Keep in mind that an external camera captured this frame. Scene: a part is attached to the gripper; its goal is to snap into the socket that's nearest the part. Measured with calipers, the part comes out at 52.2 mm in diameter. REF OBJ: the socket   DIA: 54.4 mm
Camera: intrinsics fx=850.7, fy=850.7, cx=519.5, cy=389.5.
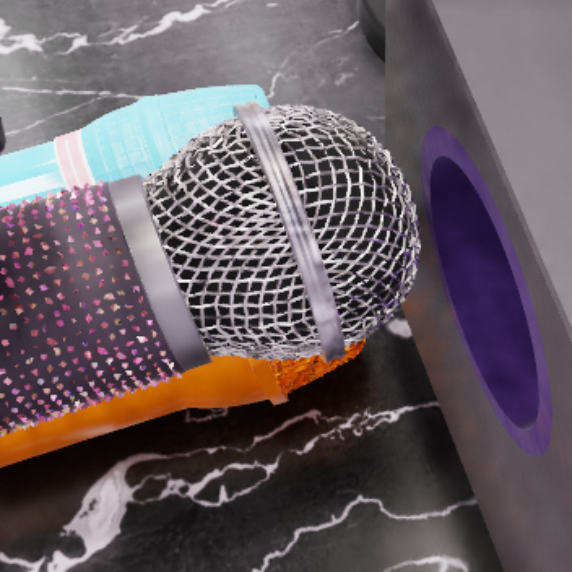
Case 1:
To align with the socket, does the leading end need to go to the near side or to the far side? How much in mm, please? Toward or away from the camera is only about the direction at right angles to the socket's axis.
near side, 18 mm

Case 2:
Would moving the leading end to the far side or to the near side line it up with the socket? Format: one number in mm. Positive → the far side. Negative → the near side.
-18

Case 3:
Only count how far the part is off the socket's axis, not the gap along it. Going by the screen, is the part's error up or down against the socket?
The error is up on the screen.

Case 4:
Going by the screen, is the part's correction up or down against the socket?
The correction is down on the screen.

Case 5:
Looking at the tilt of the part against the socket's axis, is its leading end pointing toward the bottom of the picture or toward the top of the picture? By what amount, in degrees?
up, 1°

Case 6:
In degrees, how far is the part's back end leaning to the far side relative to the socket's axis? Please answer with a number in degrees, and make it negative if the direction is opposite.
-1

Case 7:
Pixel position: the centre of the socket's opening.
[480, 297]

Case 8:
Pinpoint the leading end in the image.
[410, 200]

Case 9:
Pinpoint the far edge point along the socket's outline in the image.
[451, 297]

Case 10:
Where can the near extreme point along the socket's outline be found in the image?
[520, 296]

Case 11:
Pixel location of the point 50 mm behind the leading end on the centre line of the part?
[166, 273]

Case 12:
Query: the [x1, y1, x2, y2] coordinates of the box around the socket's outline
[430, 156, 538, 430]

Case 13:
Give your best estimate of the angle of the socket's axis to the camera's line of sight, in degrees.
77°

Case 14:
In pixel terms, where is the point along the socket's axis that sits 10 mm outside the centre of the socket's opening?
[431, 313]

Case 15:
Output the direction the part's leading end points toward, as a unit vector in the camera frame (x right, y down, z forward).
[0.90, -0.34, 0.26]

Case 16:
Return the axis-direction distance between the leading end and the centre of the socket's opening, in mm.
4 mm

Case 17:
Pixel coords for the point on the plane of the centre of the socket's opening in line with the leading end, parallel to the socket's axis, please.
[428, 195]

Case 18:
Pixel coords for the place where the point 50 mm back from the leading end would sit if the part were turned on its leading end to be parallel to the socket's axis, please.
[165, 271]

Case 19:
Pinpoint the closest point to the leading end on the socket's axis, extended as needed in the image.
[461, 303]
